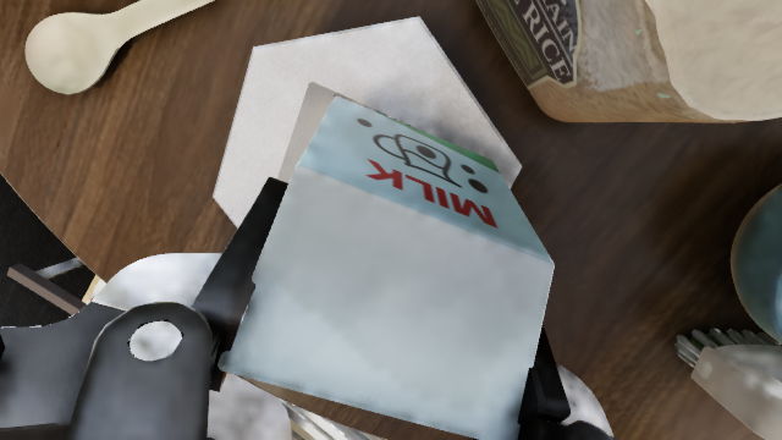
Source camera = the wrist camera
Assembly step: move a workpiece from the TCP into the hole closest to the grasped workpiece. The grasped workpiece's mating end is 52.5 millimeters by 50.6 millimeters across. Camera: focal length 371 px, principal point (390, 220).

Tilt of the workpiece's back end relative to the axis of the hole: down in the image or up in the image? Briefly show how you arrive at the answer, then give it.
Leading end at (386, 196)
50 mm back along its center line: (381, 302)
If it were straight, that would be at (339, 241)
The difference has a component of 62.9 px down in the image
At about 4.44 px/mm, that's 62.9 / 4.44 = 14.2 mm
Its back end leans asin(14.2 / 50) = 16° that way, so its leading end points up in the image
So: down
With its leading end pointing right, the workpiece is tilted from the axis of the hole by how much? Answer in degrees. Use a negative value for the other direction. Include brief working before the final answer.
Leading end at (386, 196)
50 mm back along its center line: (381, 302)
If it were straight, that would be at (339, 241)
The difference has a component of 37.8 px right
At about 4.62 px/mm, that's 37.8 / 4.62 = 8.2 mm
Its back end leans asin(8.2 / 50) = 9° that way, so its leading end points left
So: -9
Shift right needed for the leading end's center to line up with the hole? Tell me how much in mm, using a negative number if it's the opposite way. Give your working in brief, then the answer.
Leading end at (386, 196), hole at (353, 183)
Gap along the axis ≈ 17.1 mm
Pushed straight in, it lands at (394, 188)
Its miss has a component of 41.2 px right
Scale that way ≈ 2.57 px/mm
Offset = 41.2 / 2.57 = 16.0 mm
So: -16.0
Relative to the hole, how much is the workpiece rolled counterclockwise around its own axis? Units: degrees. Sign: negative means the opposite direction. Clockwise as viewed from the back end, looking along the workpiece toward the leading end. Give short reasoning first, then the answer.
Across its leading end, its midline runs from (310, 168) to (455, 222)
Matched to the hole, that would run from (310, 169) to (456, 221)
So it's rolled about 1° clockwise
So: -1
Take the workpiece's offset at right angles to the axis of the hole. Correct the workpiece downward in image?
No
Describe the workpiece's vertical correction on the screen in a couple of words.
Move it up
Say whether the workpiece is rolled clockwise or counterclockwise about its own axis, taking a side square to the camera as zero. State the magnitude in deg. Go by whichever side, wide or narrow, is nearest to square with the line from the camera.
20 degrees clockwise
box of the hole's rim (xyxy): [265, 80, 455, 276]
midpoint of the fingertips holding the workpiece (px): (389, 244)
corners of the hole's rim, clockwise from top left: (309, 80), (455, 145), (393, 276), (265, 215)
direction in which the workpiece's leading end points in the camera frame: [0.01, -0.51, 0.86]
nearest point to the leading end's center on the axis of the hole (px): (339, 190)
